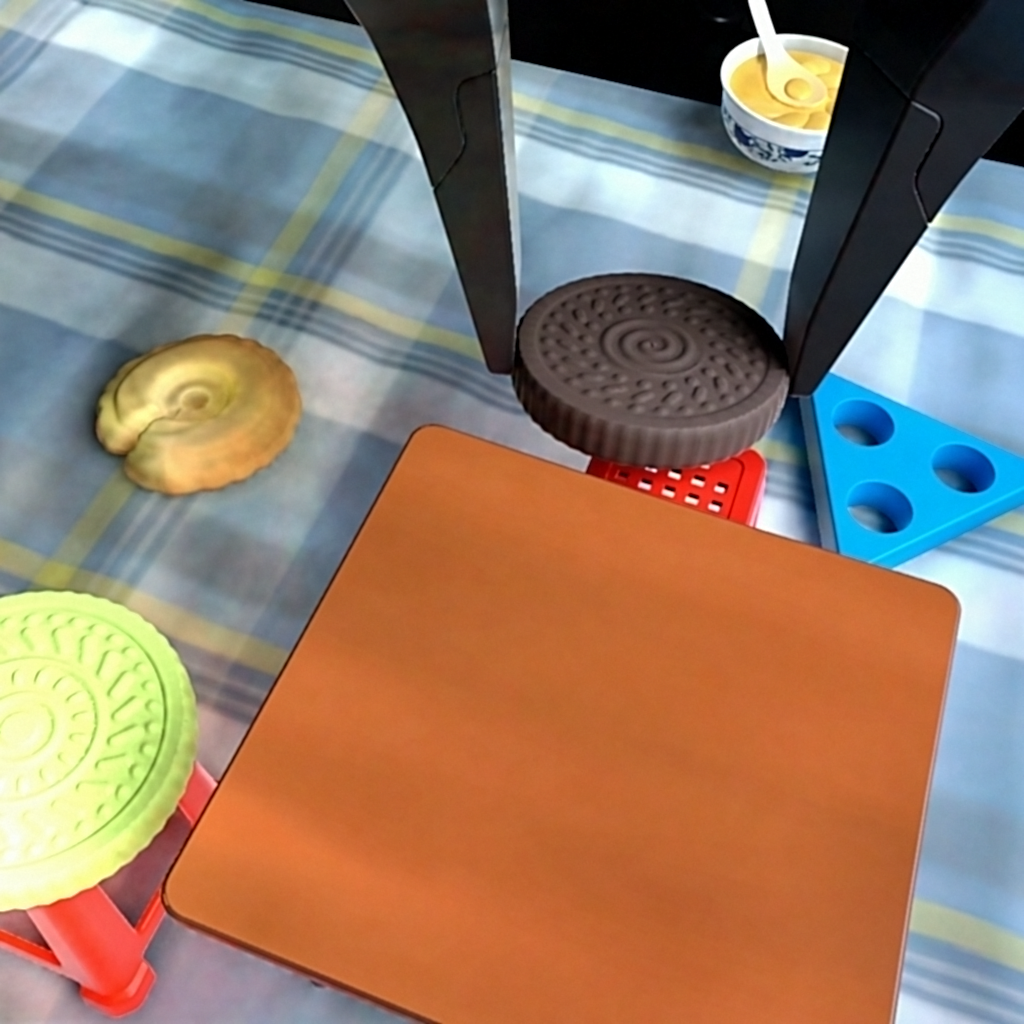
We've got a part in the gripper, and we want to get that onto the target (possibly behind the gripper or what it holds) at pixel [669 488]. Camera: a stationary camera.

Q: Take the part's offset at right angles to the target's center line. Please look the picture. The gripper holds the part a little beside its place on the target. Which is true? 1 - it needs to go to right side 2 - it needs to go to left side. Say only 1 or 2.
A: 1

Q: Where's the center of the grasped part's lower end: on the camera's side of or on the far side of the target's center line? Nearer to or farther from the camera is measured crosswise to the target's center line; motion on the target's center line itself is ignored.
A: far side

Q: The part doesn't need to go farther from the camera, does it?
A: No, it doesn't.

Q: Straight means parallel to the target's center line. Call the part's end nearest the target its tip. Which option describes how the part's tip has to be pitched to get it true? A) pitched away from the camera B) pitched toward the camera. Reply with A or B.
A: A

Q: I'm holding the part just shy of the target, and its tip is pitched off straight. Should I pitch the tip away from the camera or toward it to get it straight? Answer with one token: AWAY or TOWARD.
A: AWAY
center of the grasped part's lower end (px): (645, 384)
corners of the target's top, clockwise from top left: (611, 403), (773, 451), (733, 584), (559, 528)
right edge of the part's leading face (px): (781, 410)
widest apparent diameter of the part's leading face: 271 px
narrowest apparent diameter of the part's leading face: 162 px
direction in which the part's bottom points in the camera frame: [-0.06, 0.72, 0.69]
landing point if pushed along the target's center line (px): (639, 409)
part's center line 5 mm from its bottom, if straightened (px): (649, 364)
